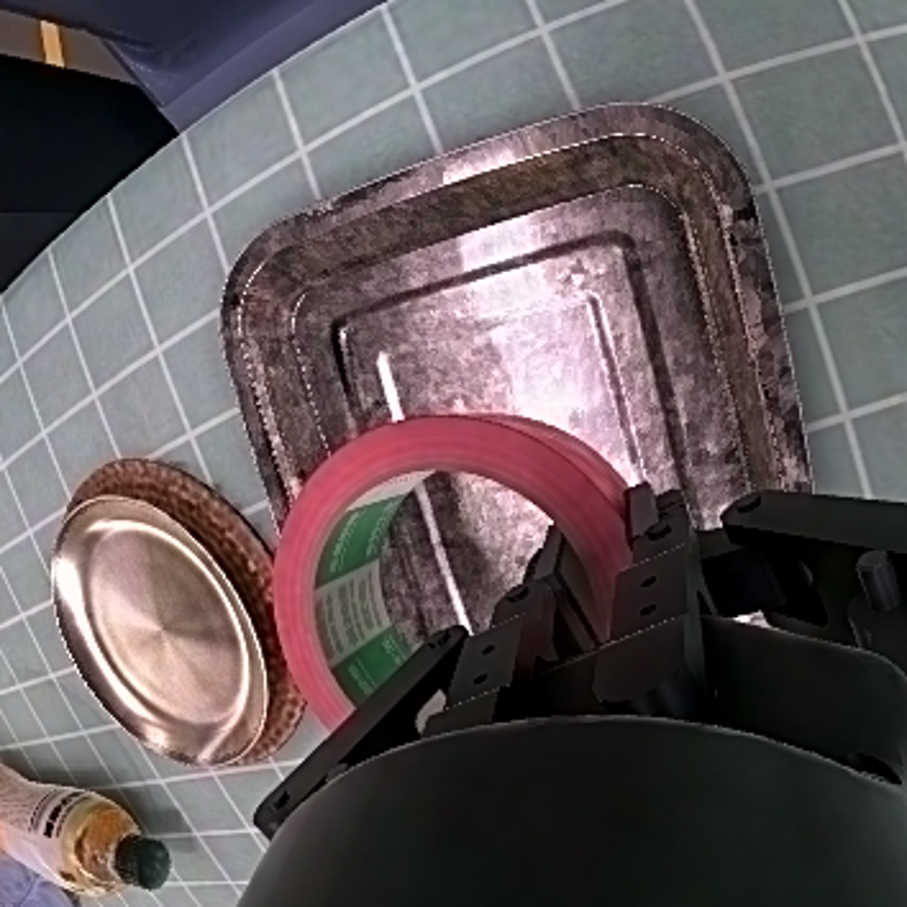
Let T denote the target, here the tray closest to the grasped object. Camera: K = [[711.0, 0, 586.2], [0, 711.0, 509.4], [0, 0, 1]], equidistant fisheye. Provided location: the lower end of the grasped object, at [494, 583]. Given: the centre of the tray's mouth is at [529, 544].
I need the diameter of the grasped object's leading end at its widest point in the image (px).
333
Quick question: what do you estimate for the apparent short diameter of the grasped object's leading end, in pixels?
306
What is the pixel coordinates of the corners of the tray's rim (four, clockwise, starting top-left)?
[226, 276], [694, 115], [825, 788], [426, 829]
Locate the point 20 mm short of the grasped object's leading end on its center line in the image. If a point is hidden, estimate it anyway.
[474, 600]
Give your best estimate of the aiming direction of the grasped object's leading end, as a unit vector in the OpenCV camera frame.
[0.15, -0.14, 0.98]
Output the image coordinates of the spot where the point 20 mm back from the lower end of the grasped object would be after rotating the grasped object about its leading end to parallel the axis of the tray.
[474, 611]
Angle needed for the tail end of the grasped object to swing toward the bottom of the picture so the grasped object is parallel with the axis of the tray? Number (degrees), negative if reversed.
9
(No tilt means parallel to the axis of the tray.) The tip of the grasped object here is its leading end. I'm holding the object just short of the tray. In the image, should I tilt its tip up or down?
Up
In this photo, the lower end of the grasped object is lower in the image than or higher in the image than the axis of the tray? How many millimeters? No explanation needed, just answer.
4.7 mm lower
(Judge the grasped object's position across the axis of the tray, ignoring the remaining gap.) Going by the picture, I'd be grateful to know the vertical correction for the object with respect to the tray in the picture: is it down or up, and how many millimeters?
Up, 4.7 mm
